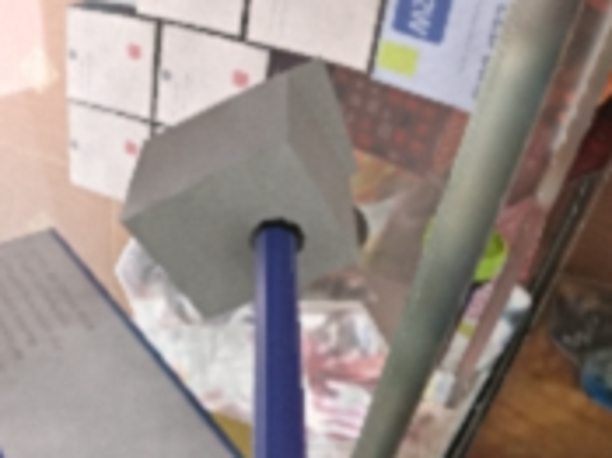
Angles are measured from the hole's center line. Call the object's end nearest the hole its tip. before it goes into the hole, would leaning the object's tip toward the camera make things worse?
yes
